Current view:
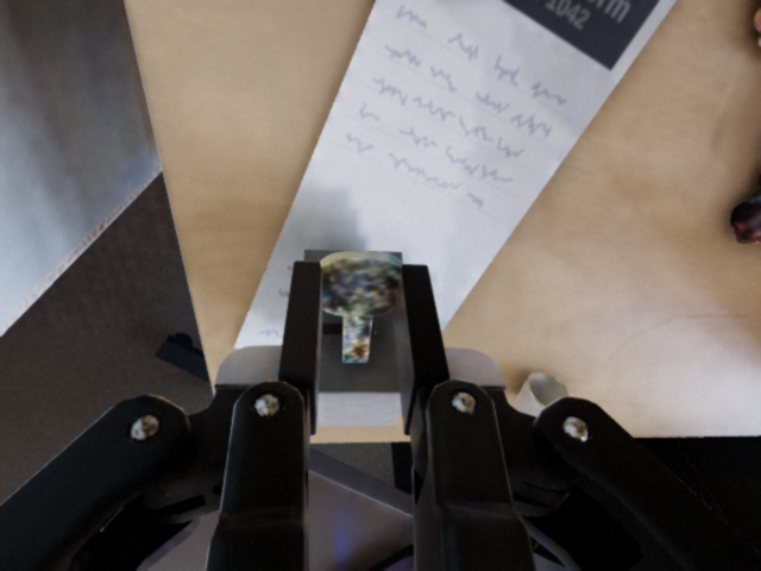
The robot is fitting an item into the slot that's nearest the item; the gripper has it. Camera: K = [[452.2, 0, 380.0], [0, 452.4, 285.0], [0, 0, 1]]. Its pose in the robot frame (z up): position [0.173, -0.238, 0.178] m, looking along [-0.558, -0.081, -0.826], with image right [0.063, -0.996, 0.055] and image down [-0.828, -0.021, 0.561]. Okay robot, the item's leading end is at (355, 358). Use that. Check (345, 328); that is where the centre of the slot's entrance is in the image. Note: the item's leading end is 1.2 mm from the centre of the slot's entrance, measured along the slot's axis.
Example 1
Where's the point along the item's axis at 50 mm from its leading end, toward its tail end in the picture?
(362, 264)
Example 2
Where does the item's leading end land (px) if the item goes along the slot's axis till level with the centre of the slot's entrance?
(354, 359)
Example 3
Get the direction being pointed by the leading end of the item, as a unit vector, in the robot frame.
[-0.94, 0.00, -0.33]
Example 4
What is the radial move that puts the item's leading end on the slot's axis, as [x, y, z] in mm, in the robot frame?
[5.0, 3.3, -10.3]
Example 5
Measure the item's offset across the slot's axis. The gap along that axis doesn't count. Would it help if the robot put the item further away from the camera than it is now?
Yes
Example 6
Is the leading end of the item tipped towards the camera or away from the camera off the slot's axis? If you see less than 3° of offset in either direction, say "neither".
towards
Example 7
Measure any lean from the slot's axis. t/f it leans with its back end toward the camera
false
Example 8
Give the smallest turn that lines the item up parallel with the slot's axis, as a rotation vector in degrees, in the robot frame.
[0, -7, 0]
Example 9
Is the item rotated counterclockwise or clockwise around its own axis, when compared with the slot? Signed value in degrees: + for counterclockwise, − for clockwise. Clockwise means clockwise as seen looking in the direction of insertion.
2
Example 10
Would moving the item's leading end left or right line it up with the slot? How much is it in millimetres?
left, 3.8 mm
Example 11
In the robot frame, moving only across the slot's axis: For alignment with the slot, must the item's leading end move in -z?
yes
